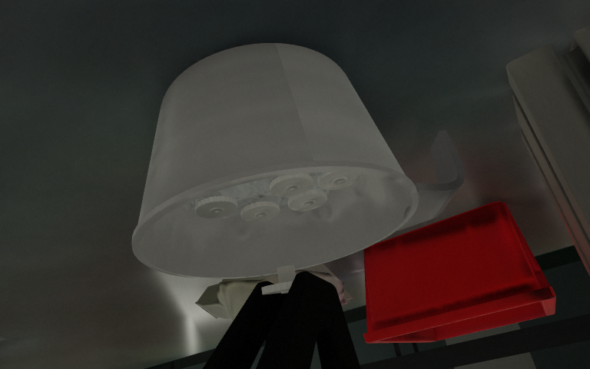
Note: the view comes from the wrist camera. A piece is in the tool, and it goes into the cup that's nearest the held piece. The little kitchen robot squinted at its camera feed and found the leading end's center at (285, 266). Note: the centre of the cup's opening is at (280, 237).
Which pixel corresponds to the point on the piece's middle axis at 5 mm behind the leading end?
(288, 283)
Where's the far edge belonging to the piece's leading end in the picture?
(285, 267)
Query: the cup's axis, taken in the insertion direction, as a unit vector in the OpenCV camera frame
[-0.18, -0.88, 0.43]
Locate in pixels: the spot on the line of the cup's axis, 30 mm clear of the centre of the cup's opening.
(297, 329)
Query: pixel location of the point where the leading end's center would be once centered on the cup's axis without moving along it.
(287, 274)
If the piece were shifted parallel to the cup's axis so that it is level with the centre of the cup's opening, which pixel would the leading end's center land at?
(278, 227)
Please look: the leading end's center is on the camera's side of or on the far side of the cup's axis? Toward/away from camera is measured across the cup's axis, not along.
camera's side
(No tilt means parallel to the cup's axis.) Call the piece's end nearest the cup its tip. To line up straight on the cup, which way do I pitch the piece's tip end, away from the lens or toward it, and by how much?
Away from the lens, 9°
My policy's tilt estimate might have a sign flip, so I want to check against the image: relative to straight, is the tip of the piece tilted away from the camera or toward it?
The tip is tilted toward the camera.
